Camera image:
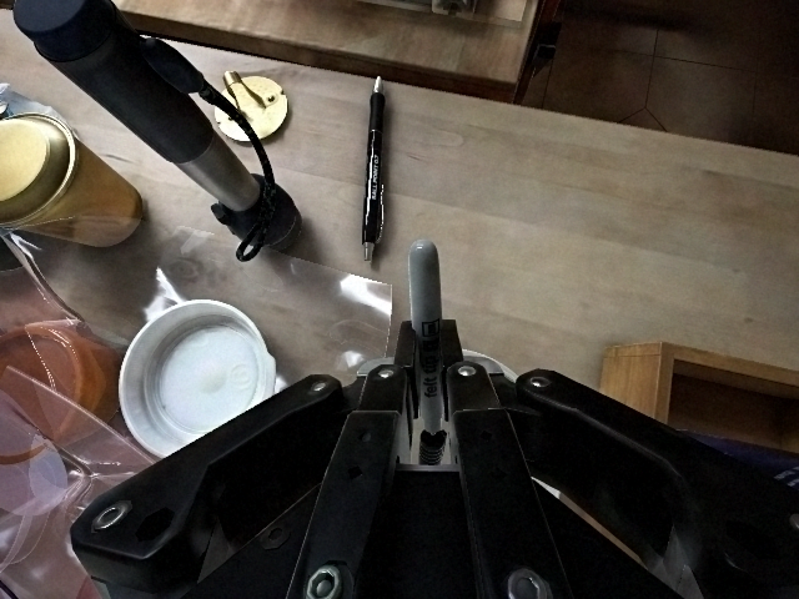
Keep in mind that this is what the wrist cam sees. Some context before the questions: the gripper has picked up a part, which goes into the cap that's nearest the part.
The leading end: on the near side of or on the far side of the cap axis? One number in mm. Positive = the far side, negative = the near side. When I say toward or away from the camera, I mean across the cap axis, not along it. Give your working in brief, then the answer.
Leading end at x=433, y=433, cap at x=432, y=437
Gap along the axis ≈ 2.8 mm
Pushed straight in, it lands at x=432, y=437
Its miss has a component of 0.2 px to the far side
Scale that way ≈ 1.73 px/mm
Offset = 0.2 / 1.73 = 0.1 mm
So: 0.1
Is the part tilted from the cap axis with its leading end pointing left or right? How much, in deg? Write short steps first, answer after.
Leading end at x=433, y=433
50 mm back along its center line: x=429, y=361
If it were straight, that would be at x=441, y=359
The difference has a component of 12.0 px left
At about 2.41 px/mm, that's 12.0 / 2.41 = 5.0 mm
Its rear end leans asin(5.0 / 50) = 6° that way, so its leading end points right
So: right, 6°
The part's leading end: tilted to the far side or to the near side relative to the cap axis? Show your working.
If it were straight, the part would be seen about 36° from end-on
It's seen about 34° from end-on
Its rear end leans 36 - 34 = 2° to the near side, so its leading end points to the far side
So: far side
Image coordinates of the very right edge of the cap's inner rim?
x=443, y=439
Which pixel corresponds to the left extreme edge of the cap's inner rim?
x=421, y=435
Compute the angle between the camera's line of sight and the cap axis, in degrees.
36°
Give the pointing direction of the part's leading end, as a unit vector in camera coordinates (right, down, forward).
[0.09, 0.83, 0.56]
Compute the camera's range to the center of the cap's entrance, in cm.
18.6 cm
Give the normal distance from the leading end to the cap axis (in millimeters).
0.1 mm
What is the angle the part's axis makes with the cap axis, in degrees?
6°
